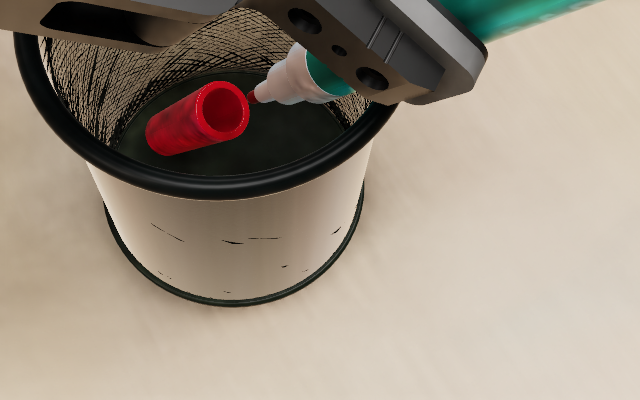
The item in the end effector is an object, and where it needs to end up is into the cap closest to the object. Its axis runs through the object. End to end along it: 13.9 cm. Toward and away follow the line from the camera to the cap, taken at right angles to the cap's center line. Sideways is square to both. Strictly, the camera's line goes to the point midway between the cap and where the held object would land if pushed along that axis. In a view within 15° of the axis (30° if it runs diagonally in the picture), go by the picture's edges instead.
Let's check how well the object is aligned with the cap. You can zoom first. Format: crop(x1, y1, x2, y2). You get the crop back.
crop(160, 40, 310, 190)
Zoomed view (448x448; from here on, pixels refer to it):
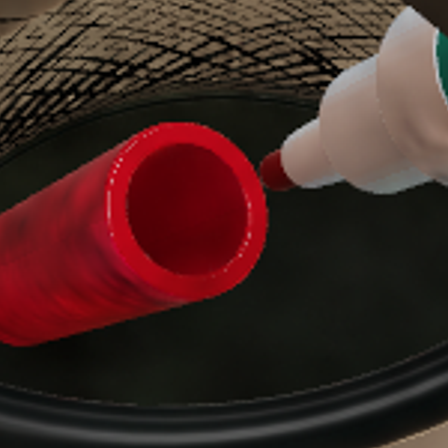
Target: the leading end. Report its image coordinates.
(271, 174)
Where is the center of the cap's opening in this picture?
(188, 209)
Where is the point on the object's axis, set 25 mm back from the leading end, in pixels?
(405, 116)
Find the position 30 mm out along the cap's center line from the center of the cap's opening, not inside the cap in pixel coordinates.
(341, 146)
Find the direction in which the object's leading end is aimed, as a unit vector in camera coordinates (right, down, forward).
[-0.51, 0.09, 0.86]
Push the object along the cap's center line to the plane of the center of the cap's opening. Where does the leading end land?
(217, 197)
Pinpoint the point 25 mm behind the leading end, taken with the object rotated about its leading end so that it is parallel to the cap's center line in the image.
(408, 117)
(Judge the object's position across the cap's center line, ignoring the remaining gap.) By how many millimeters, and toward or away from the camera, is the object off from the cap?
3.3 mm away from the camera.
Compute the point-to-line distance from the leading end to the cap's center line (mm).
3.3 mm
